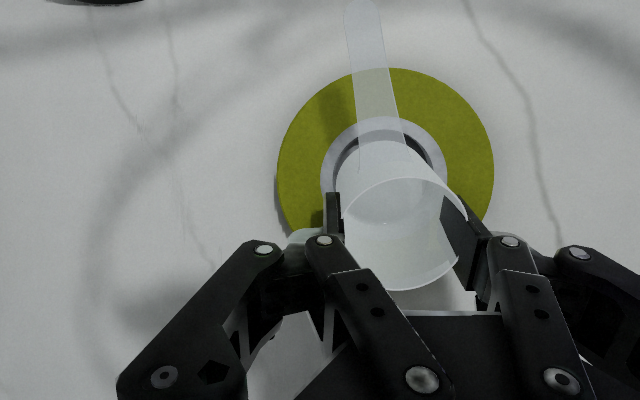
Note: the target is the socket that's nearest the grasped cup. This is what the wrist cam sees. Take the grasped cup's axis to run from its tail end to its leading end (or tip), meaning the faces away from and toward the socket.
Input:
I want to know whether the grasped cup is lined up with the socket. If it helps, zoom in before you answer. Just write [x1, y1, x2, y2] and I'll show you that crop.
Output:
[320, 60, 530, 270]
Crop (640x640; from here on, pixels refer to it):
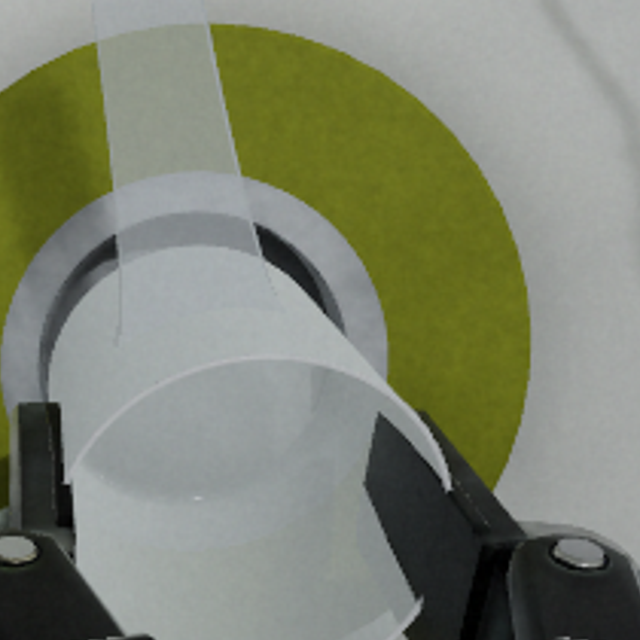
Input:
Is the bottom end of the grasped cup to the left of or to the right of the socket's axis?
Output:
left
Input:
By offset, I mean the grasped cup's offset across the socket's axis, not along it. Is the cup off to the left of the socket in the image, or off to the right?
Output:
It's off to the left.
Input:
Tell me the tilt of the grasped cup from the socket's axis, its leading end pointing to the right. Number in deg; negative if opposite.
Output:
-5
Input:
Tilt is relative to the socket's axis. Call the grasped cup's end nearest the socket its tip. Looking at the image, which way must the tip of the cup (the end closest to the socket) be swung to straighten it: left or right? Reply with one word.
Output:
right
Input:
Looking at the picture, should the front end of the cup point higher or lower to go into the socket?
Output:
lower
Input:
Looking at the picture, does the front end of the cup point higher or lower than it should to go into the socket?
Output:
higher
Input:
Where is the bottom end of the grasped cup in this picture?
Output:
(188, 379)
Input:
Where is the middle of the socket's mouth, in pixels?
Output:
(191, 367)
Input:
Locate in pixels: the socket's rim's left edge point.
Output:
(37, 365)
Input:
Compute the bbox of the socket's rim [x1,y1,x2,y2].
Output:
[38, 212, 348, 515]
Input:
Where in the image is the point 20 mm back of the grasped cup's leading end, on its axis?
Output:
(210, 435)
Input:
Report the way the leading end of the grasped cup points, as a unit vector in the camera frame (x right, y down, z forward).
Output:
[-0.01, -0.43, 0.90]
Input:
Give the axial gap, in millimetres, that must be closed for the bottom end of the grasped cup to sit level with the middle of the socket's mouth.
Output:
Unclear when looking along the axis: about 0 to 13 mm. A side view would settle it.
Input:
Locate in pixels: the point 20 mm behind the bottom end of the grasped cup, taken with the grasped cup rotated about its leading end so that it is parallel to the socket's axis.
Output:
(198, 405)
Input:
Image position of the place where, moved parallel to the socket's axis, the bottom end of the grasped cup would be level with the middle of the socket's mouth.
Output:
(184, 370)
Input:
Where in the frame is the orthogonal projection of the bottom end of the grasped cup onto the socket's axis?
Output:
(195, 376)
